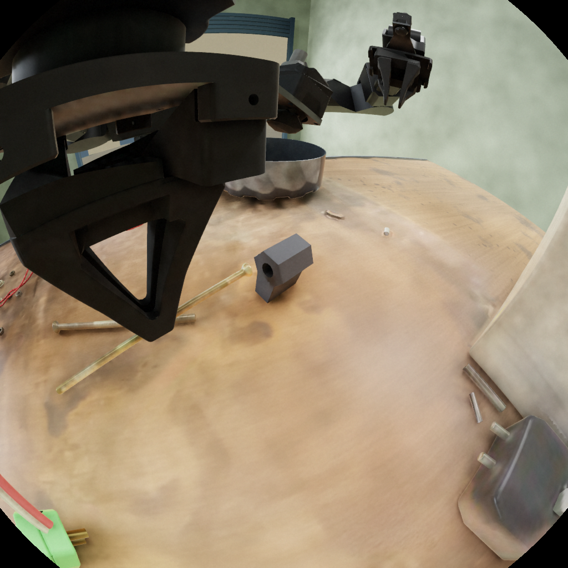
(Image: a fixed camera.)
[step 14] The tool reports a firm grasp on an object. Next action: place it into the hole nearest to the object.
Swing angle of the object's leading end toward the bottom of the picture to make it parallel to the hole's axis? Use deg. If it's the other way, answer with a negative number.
0.0
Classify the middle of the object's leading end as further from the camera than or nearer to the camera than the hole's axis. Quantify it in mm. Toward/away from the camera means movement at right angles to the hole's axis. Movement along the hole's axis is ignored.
1 mm further
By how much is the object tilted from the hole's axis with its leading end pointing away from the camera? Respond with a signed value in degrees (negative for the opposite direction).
-2.5
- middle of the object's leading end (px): (248, 269)
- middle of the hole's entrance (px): (267, 270)
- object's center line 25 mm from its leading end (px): (212, 290)
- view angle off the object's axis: 64.1 degrees
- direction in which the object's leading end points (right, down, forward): [0.71, -0.48, 0.51]
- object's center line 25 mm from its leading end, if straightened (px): (212, 290)
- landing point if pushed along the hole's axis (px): (261, 261)
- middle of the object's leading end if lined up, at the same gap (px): (255, 277)
